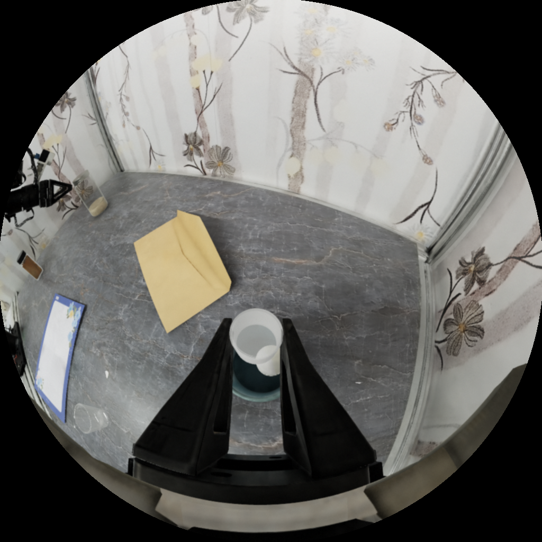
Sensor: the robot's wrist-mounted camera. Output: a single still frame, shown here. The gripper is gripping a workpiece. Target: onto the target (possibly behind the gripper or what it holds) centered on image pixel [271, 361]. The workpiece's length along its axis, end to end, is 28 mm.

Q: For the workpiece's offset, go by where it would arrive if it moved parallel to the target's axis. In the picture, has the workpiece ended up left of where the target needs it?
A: Yes
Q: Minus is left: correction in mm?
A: 9 mm
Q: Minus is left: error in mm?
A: -9 mm
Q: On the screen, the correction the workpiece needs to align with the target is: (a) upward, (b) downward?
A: (b) downward
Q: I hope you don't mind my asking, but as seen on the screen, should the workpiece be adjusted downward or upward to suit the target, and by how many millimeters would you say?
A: Downward, 9 mm
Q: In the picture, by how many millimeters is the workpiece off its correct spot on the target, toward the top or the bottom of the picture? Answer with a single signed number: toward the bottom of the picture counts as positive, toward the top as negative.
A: -9 mm
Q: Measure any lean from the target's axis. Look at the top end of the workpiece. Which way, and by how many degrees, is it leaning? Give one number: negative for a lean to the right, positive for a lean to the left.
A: -3.7°
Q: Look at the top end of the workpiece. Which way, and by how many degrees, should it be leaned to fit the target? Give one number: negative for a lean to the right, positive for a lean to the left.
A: +3.7°
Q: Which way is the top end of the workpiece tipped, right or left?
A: It's tipped right.
